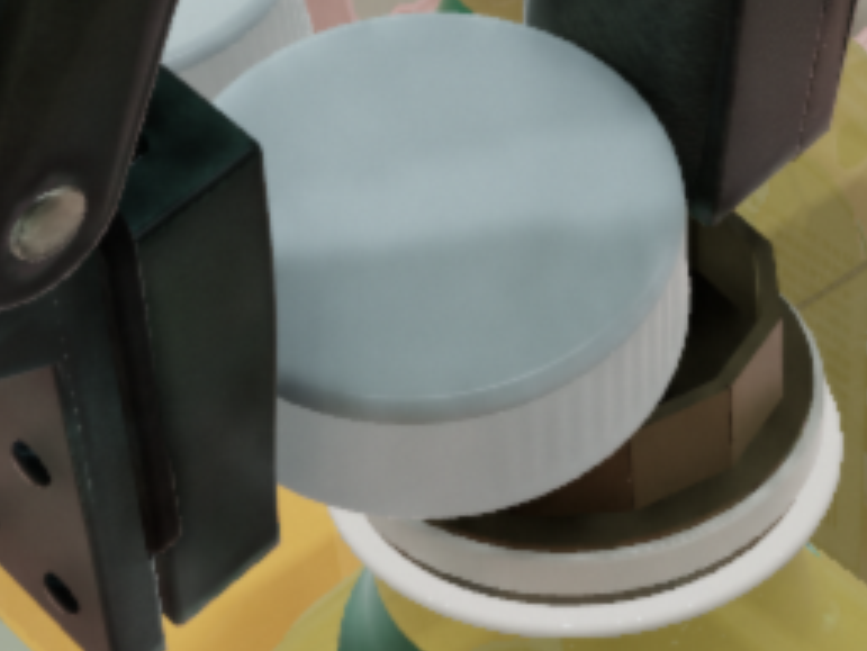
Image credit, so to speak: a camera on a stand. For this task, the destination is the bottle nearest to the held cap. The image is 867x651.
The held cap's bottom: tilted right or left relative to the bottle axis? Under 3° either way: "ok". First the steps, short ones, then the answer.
Bottom at (425, 303)
10 mm back along its center line: (418, 220)
If it were straight, that would be at (413, 201)
The difference has a component of 3.8 px right
At about 13.81 px/mm, that's 3.8 / 13.81 = 0.3 mm
Its back end leans asin(0.3 / 10) = 2° that way, so its bottom points left
=> ok
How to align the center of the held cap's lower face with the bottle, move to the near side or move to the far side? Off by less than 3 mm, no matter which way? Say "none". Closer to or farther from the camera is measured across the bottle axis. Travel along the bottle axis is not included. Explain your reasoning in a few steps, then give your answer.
Bottom at (425, 303), bottle at (563, 292)
Gap along the axis ≈ 4.2 mm
Pushed straight on, it lands at (430, 344)
Its miss has a component of 39.4 px to the near side
Scale that way ≈ 8.53 px/mm
Offset = 39.4 / 8.53 = 4.6 mm
=> far side
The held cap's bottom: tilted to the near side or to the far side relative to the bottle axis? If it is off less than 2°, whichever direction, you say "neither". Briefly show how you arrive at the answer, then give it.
If it were straight, the held cap would be seen about 49° from end-on
It's seen about 37° from end-on
Its back end leans 49 - 37 = 12° to the near side, so its bottom points to the far side
=> far side
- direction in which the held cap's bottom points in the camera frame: [0.14, 0.59, 0.80]
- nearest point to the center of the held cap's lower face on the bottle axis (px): (560, 251)
